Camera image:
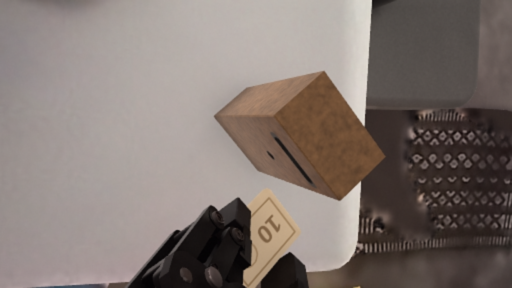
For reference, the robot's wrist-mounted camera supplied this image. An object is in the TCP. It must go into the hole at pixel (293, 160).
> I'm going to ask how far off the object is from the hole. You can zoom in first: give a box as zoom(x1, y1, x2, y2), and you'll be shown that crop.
zoom(200, 80, 360, 240)
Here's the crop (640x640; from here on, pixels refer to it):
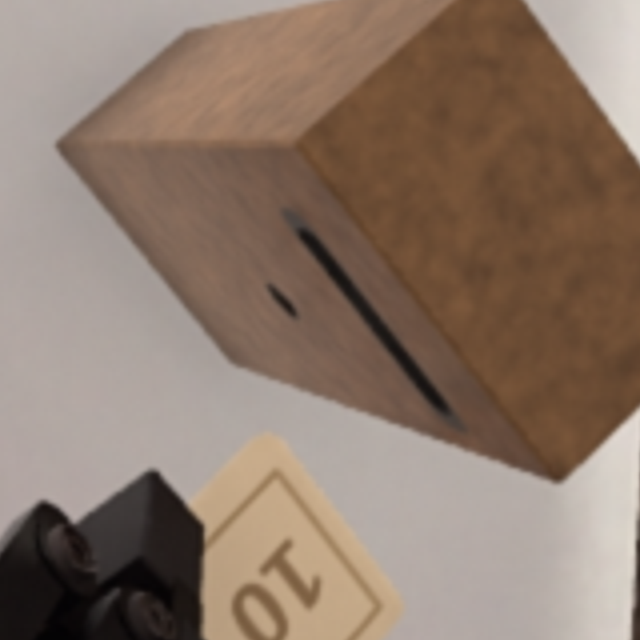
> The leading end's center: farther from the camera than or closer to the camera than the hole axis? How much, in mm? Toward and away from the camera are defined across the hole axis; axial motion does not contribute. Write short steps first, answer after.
Leading end at (336, 517), hole at (375, 323)
Gap along the axis ≈ 16.2 mm
Pushed straight in, it lands at (442, 417)
Its miss has a component of 15.5 px farther from the camera
Scale that way ≈ 2.15 px/mm
Offset = 15.5 / 2.15 = 7.2 mm
So: Farther, 7.2 mm
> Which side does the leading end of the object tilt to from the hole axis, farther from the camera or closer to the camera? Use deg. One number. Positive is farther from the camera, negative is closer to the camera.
16
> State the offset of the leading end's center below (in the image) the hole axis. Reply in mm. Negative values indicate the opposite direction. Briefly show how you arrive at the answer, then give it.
Leading end at (336, 517), hole at (375, 323)
Gap along the axis ≈ 16.2 mm
Pushed straight in, it lands at (442, 417)
Its miss has a component of 114.6 px down in the image
Scale that way ≈ 9.28 px/mm
Offset = 114.6 / 9.28 = 12.3 mm
So: 12.3
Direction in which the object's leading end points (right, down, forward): [0.64, -0.60, 0.47]
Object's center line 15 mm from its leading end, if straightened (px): (235, 613)
